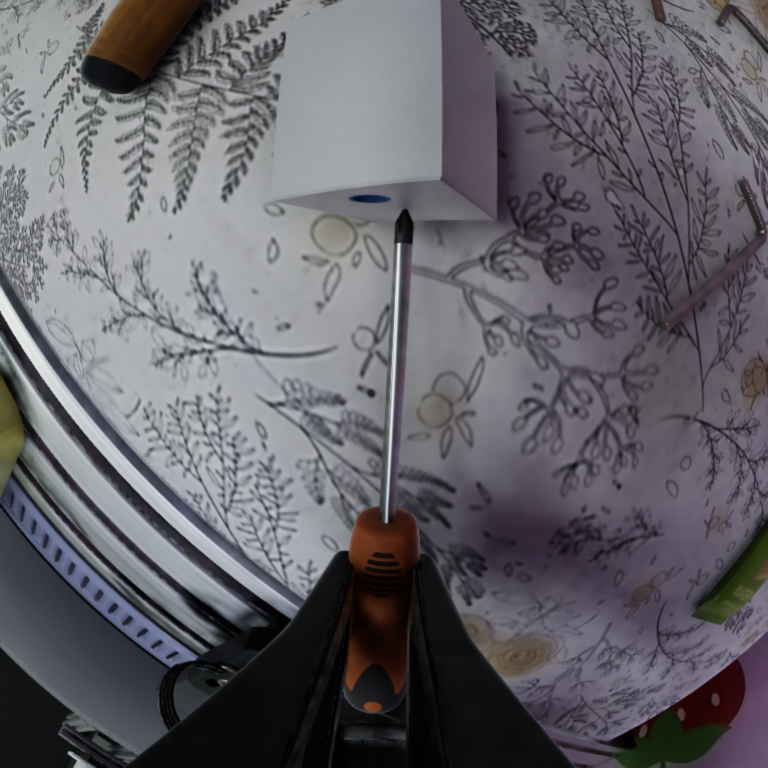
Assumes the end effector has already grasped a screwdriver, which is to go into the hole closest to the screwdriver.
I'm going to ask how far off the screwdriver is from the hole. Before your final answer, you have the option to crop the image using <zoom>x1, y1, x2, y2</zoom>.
<zoom>310, 170, 460, 320</zoom>
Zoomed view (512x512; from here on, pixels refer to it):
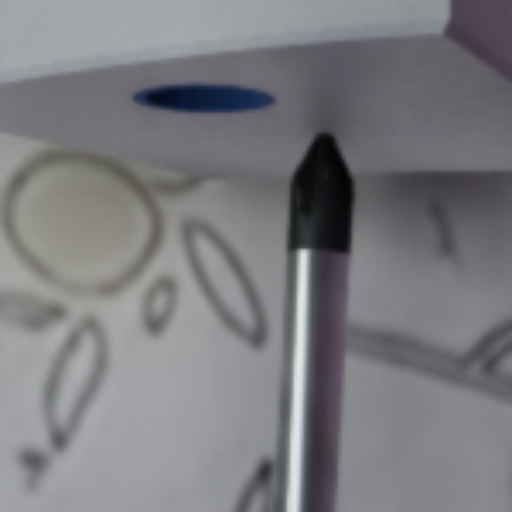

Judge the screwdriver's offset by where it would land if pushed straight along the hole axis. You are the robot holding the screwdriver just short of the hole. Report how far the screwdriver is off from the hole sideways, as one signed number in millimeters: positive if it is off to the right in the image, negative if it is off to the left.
+7.1 mm

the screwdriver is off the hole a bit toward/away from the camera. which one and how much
away, 8.9 mm

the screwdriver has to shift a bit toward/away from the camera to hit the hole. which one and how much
toward, 8.9 mm

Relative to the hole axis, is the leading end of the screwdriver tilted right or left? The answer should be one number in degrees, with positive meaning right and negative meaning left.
1

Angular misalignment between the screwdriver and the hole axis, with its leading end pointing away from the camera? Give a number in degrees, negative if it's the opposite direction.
4
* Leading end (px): [324, 135]
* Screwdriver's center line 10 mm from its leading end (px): [316, 289]
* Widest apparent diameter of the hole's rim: 116 px
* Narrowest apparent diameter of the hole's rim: 23 px
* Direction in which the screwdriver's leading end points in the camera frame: [0.05, -0.98, -0.21]

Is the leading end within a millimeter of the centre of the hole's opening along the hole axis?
Yes
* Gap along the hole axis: 0.3 mm
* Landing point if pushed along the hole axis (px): [325, 131]
